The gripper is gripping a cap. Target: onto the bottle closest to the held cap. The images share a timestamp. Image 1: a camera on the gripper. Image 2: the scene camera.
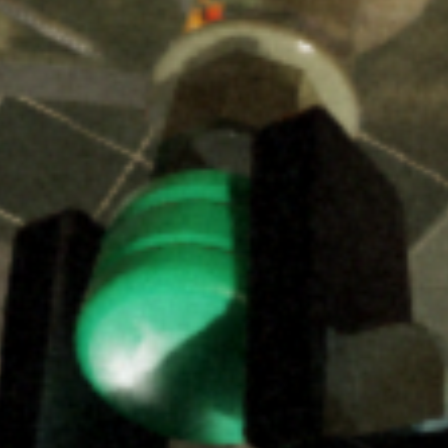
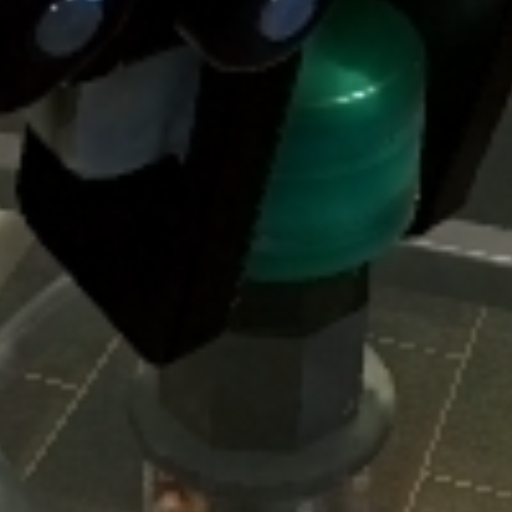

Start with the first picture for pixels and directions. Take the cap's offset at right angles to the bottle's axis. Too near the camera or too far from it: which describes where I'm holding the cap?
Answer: Too far from it.
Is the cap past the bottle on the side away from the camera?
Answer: Yes
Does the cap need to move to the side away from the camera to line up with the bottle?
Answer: No
